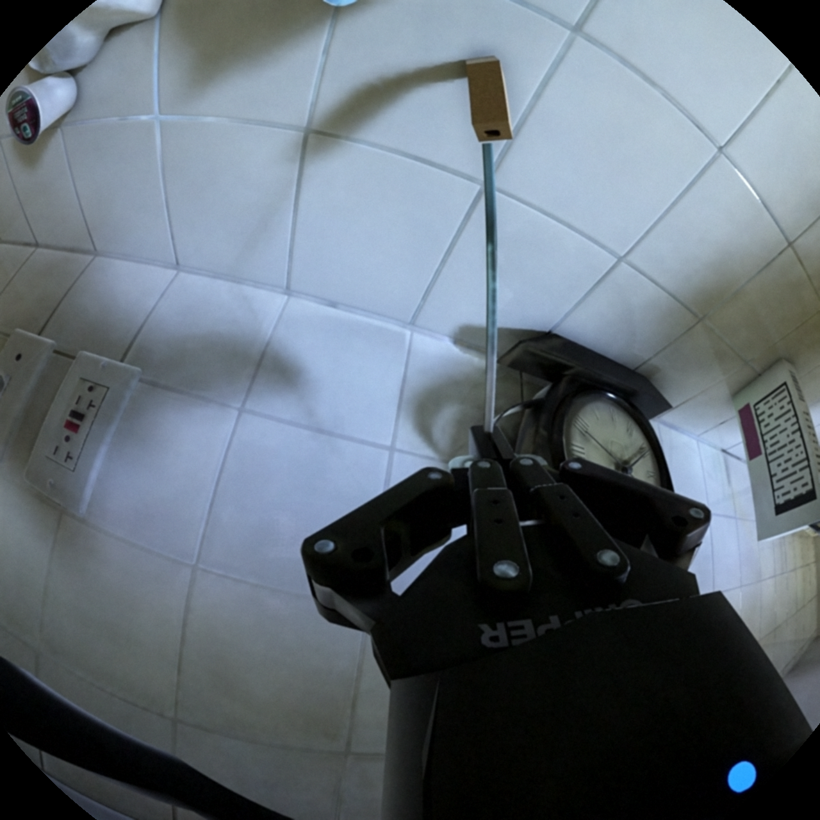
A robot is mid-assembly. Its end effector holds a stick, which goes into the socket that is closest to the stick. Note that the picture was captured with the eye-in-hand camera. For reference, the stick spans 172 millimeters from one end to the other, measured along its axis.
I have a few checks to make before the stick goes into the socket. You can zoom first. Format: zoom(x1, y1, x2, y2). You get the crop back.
zoom(440, 110, 540, 210)
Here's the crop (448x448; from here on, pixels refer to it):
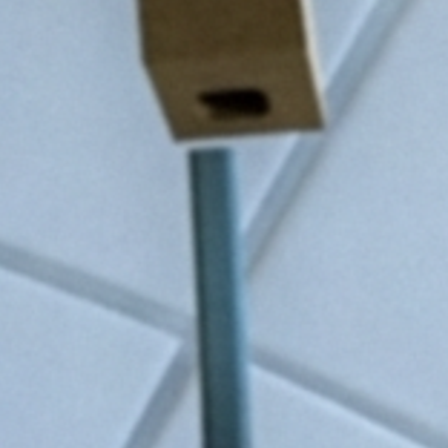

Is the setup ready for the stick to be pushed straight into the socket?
No. Tilt the stick's back end 12 degrees toward the camera, pivoting on its leading end. Move the stick 2 mm right and 2 mm toward the camera. Then push it straight in.

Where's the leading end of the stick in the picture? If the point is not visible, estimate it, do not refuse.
[212, 152]

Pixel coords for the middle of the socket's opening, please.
[232, 104]

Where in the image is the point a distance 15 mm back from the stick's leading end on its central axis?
[220, 298]

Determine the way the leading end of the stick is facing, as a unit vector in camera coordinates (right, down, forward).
[-0.03, -0.93, -0.35]

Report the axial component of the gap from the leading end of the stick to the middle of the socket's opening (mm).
4

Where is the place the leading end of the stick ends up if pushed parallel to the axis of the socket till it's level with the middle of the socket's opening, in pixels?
[208, 115]

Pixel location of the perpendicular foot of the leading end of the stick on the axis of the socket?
[235, 141]

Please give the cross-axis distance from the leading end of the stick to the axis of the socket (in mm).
3
